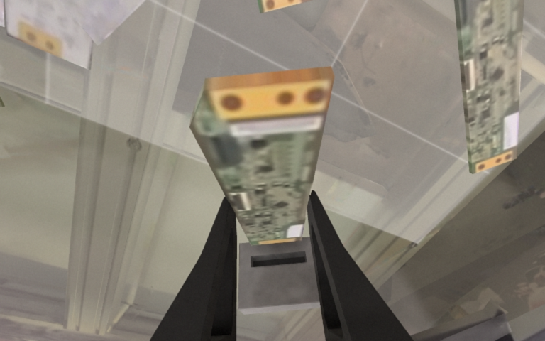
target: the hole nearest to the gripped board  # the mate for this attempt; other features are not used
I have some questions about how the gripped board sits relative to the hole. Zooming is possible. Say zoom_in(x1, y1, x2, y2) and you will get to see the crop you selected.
zoom_in(170, 20, 450, 300)
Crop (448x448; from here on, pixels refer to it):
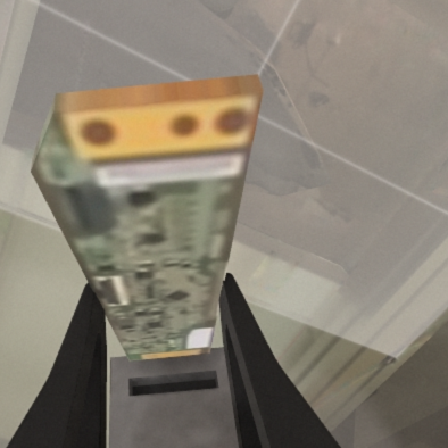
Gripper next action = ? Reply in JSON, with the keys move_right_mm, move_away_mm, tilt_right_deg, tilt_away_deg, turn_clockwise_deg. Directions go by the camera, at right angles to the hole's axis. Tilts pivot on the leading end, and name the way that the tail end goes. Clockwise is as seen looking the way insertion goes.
{"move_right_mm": -0.2, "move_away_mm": -10.8, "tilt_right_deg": 0, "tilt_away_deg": 8, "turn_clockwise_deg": 0}
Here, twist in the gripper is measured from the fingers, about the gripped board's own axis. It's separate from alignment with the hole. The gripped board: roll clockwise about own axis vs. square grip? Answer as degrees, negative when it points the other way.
-1.1
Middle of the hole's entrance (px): x=173, y=383
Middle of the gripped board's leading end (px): x=169, y=353
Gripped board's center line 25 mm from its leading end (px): x=167, y=340
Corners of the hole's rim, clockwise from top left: x=128, y=378, x=216, y=370, x=219, y=387, x=128, y=396
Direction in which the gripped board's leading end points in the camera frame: [0.05, 0.50, 0.86]
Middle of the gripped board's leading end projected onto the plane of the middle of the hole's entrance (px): x=170, y=362
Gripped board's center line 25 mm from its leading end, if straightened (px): x=166, y=333
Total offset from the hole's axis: 10.8 mm
